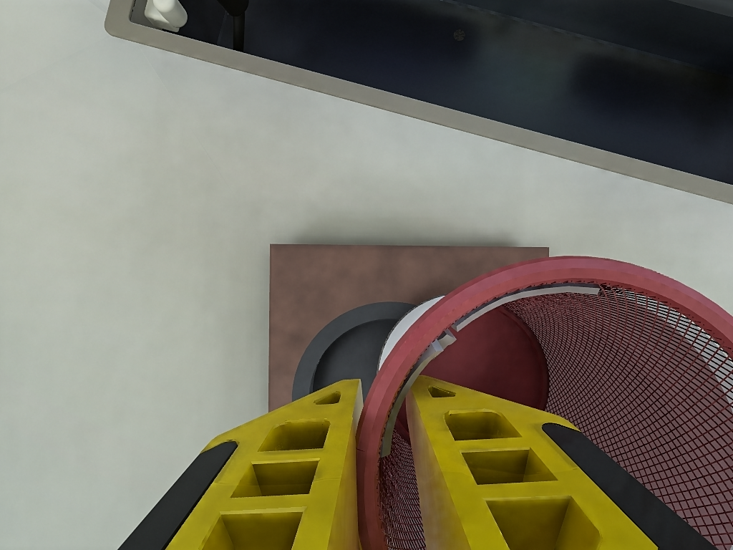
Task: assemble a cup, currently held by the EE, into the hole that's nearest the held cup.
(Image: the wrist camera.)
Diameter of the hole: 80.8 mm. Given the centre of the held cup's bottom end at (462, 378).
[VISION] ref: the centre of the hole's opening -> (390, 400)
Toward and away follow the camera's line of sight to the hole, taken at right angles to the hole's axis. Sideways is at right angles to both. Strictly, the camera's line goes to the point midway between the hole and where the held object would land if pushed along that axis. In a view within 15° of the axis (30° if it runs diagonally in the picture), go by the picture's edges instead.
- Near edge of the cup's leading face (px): (427, 299)
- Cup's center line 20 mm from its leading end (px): (474, 389)
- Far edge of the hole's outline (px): (423, 476)
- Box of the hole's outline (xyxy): [308, 318, 473, 482]
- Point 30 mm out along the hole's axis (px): (394, 427)
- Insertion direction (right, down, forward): [0.02, -0.01, 1.00]
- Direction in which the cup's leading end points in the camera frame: [0.02, 0.06, 1.00]
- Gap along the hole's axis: 8.4 mm
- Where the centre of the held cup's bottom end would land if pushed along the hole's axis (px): (458, 373)
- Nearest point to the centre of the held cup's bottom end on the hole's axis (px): (391, 407)
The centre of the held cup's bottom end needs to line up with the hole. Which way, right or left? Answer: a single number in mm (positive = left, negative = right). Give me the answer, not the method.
35.8
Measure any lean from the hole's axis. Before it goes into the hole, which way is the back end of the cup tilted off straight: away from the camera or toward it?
The back end is tilted 4° toward the camera.
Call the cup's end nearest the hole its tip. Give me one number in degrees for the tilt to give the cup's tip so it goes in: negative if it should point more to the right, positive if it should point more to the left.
-2°
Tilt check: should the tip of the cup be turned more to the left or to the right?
right
